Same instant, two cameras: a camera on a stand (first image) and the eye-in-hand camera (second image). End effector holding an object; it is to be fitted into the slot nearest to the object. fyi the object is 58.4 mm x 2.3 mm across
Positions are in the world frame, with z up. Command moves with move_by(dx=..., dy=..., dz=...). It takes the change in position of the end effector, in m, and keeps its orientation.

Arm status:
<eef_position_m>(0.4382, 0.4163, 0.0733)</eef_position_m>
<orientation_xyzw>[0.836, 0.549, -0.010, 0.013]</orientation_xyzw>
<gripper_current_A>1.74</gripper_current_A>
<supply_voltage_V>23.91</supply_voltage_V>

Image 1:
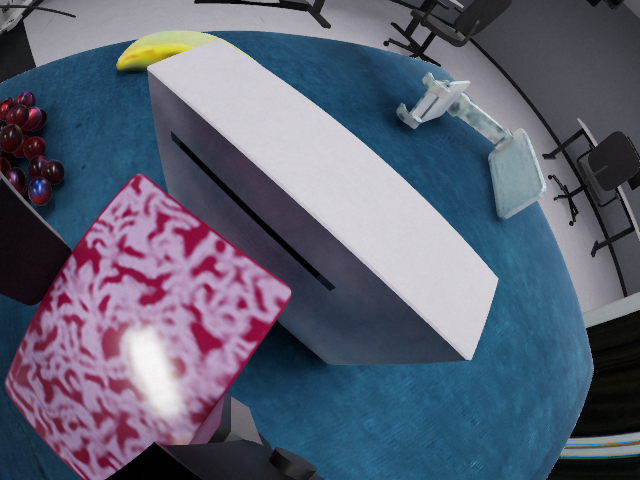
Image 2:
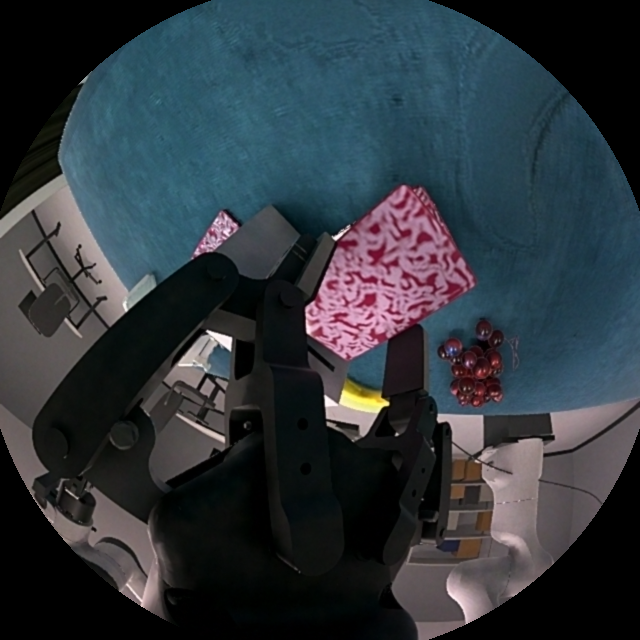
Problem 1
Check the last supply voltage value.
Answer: 23.91 V

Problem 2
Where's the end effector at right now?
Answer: (0.4382, 0.4163, 0.0733)

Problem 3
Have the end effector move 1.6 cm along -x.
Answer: move_by(dx=-0.0160, dy=0.0000, dz=0.0000)
